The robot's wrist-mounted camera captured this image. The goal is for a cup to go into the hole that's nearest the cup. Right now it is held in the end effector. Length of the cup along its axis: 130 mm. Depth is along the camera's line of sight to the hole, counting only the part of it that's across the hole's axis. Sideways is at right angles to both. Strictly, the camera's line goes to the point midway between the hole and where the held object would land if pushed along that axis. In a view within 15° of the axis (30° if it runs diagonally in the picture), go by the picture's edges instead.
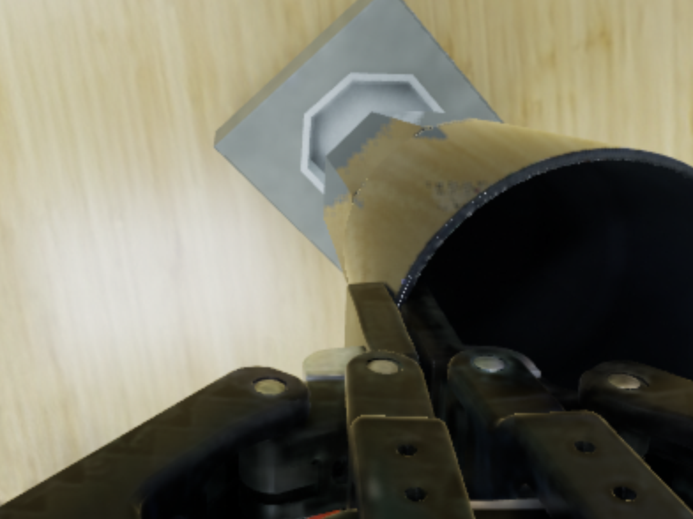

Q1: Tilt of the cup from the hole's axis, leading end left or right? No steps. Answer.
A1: left
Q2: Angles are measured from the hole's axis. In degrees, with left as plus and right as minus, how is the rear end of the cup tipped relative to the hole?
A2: -10.1°
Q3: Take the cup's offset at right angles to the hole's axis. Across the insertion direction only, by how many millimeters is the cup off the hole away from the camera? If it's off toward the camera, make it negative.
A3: -8.0 mm
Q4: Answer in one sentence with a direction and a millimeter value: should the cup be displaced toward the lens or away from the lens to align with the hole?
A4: It should be displaced 8.0 mm away from the lens.
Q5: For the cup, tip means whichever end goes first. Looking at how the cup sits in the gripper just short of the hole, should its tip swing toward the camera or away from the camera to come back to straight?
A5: Its tip should swing 5.9° toward the camera.
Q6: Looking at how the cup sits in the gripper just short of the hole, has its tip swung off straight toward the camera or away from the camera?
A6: Its tip has swung 5.9° away from the camera.
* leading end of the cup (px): (394, 184)
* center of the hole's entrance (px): (373, 145)
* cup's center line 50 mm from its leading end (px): (443, 227)
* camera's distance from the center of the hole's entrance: 34.6 cm
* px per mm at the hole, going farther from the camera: 2.2
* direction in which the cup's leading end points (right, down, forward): [-0.09, -0.38, 0.92]
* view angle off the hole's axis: 22.6°
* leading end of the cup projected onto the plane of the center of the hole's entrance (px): (373, 125)
